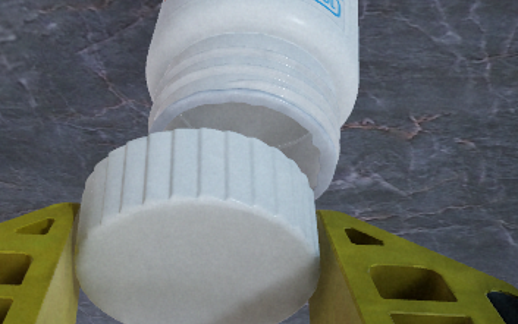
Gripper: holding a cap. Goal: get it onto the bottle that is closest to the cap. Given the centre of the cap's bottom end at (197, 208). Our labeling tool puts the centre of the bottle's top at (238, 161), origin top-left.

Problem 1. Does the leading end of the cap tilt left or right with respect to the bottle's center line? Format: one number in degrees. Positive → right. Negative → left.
-7
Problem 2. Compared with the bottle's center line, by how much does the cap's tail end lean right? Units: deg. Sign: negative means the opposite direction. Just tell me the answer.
7
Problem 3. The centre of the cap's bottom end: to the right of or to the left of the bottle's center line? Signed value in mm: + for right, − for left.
-6.1
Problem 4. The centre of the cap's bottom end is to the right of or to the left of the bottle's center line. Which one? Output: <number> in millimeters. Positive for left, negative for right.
6.1
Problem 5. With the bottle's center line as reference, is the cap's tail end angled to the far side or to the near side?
Near side
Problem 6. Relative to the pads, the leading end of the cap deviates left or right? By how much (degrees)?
0°
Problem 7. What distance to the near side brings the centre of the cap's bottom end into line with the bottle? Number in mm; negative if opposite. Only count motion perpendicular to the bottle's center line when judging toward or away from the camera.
1.9
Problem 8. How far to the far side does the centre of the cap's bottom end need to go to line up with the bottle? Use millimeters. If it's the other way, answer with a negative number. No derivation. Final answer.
-1.9
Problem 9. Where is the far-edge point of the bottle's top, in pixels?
(228, 219)
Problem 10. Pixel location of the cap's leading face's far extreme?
(189, 274)
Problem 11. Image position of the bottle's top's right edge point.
(335, 177)
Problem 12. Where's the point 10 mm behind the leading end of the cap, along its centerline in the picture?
(196, 254)
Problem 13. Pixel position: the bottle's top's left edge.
(144, 145)
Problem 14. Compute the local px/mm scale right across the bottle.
5.3
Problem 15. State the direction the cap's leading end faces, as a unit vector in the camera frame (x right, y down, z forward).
[0.05, -0.69, 0.73]
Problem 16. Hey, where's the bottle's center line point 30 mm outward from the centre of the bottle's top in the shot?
(219, 299)
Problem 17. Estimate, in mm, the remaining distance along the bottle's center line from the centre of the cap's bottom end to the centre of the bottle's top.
11.1 mm
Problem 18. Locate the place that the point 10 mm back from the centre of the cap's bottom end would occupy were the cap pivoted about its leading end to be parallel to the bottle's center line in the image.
(189, 254)
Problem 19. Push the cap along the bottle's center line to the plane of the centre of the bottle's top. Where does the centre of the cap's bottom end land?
(205, 162)
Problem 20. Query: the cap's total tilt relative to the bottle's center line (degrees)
7°
